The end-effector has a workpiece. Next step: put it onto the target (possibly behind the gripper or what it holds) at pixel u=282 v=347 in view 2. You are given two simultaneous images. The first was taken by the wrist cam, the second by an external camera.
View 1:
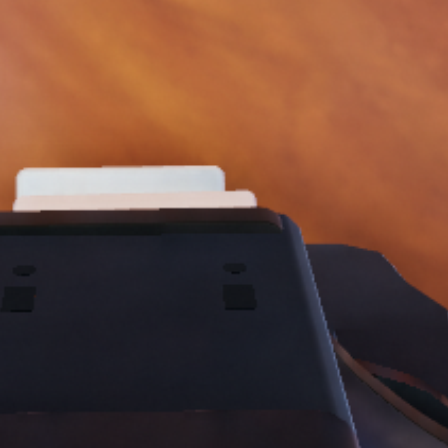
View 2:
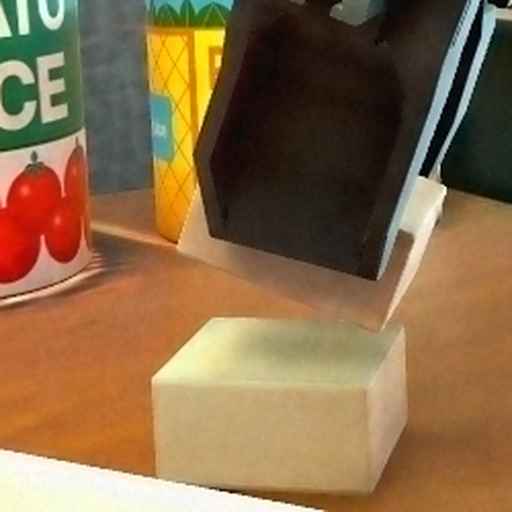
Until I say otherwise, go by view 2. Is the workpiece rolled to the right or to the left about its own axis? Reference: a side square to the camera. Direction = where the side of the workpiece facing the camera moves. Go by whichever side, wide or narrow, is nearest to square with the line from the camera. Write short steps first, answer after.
Across its leading end, its midline runs from [205, 226] to [398, 304]
Square to the camera, that would run from [202, 229] to [399, 300]
So it's rolled about 7° to the left
Answer: Left

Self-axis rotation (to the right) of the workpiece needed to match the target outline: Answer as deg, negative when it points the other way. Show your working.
Across its leading end, its midline runs from [205, 226] to [398, 304]
Matched to the target, that would run from [205, 225] to [398, 304]
So it's rolled about 1° to the right
Answer: -1

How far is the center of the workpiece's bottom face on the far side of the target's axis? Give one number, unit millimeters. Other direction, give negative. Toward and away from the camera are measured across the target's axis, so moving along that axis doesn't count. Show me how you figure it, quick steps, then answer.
Leading end at [300, 264], target at [282, 347]
Gap along the axis ≈ 11.4 mm
Pushed straight on, it lands at [304, 343]
Its miss has a component of 3.5 px further from the camera
Scale that way ≈ 2.11 px/mm
Offset = 3.5 / 2.11 = 1.7 mm
Answer: 1.7

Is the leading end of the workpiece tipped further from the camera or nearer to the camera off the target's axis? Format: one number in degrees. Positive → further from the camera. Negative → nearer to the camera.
5

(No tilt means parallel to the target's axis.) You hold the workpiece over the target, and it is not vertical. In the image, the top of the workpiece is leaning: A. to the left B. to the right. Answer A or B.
B

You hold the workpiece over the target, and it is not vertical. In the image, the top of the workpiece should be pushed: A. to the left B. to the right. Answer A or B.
A
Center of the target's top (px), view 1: [121, 274]
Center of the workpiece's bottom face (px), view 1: [137, 296]
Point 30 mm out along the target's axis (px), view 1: [115, 282]
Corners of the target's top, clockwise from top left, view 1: [15, 167], [225, 165], [228, 382], [14, 385]
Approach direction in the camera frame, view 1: [-0.01, 0.13, 0.99]
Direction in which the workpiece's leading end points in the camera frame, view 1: [-0.02, -0.24, 0.97]
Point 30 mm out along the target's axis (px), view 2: [273, 137]
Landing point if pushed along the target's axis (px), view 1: [137, 292]

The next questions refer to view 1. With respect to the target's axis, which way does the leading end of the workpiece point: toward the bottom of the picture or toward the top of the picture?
Up
